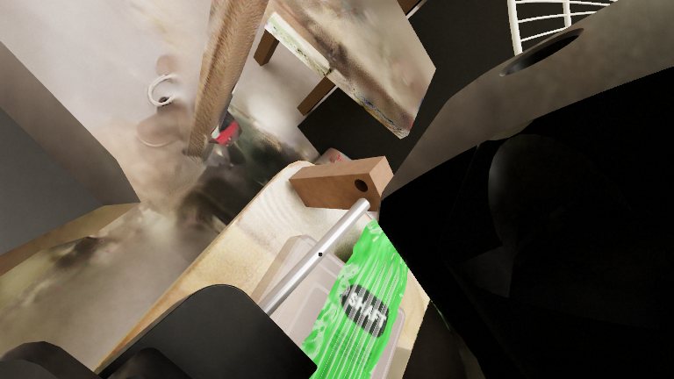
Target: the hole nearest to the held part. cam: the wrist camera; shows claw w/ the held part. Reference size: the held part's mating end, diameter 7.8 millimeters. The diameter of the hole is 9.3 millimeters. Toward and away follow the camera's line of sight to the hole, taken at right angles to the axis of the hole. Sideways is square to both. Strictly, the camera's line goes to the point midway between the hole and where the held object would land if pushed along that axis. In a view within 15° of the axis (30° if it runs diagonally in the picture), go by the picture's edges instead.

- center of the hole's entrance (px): (361, 185)
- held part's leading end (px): (365, 202)
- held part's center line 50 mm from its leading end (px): (303, 267)
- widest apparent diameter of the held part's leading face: 13 px
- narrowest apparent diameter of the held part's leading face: 6 px
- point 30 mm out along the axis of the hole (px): (329, 220)
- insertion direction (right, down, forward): [0.59, -0.60, 0.54]
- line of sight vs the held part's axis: 62°
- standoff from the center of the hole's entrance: 4.4 mm
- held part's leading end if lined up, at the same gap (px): (356, 190)
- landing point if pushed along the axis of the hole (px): (369, 197)
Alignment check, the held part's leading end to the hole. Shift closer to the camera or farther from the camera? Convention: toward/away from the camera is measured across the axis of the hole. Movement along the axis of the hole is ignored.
closer
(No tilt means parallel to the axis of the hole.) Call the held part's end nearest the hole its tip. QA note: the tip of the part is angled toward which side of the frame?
Right
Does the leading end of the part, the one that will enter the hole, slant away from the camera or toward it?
toward
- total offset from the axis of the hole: 8.7 mm
